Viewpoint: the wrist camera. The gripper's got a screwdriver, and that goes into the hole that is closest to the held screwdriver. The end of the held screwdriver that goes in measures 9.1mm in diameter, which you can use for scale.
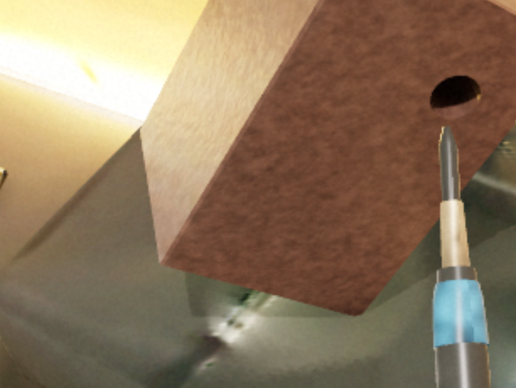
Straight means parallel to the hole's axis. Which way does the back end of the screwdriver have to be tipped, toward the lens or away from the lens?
Toward the lens
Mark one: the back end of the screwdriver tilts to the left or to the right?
left
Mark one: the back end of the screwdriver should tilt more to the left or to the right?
right
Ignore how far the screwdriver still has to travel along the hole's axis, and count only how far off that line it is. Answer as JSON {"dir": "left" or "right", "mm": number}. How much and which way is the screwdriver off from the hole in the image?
{"dir": "left", "mm": 4}
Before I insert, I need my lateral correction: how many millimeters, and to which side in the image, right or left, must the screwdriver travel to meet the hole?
4 mm, right
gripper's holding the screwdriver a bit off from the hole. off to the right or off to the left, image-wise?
to the left
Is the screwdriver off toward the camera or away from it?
toward
